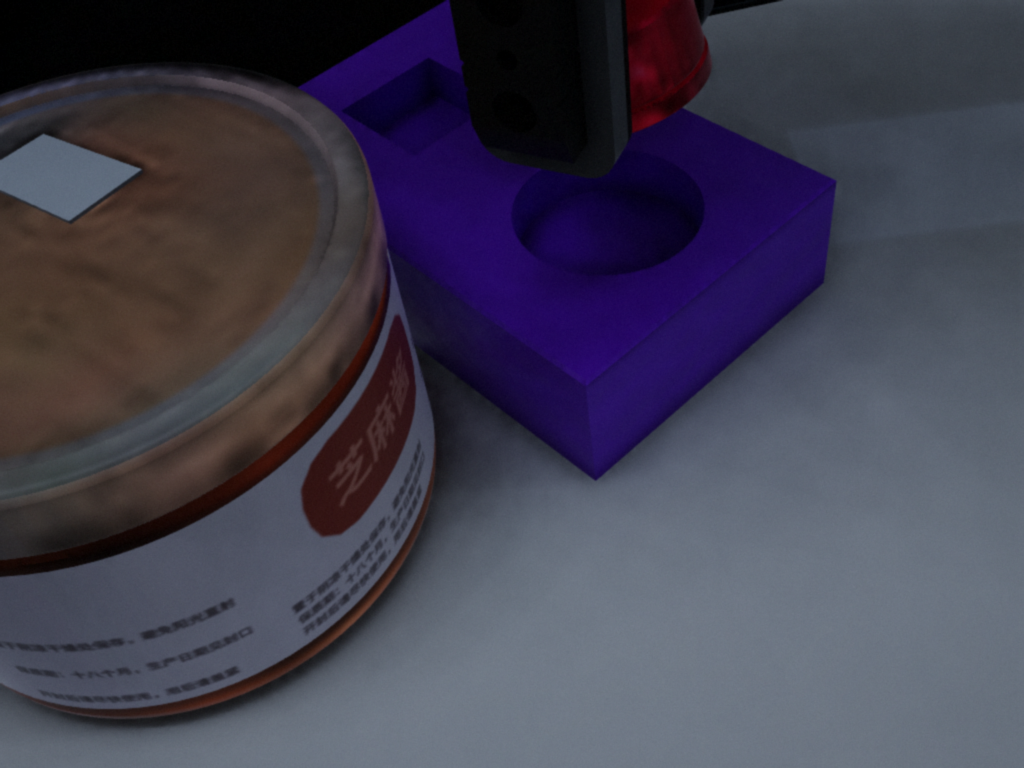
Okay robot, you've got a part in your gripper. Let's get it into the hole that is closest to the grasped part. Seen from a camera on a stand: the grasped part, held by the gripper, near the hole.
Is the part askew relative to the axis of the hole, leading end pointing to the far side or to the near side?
Near side
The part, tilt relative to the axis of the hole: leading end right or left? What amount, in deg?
13 degrees right
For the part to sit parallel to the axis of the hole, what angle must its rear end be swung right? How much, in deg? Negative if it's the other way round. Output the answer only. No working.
13
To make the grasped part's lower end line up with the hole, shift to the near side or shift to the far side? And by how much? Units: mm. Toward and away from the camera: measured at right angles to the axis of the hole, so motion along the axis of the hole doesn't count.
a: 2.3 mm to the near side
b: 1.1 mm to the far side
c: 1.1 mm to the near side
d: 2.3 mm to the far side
a
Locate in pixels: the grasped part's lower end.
[616, 87]
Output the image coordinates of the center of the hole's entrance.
[606, 208]
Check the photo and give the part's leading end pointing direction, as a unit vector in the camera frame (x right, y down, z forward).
[0.33, 0.69, 0.64]
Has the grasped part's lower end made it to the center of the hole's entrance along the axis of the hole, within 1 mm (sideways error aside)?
No
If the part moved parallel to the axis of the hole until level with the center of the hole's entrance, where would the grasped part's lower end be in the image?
[622, 198]
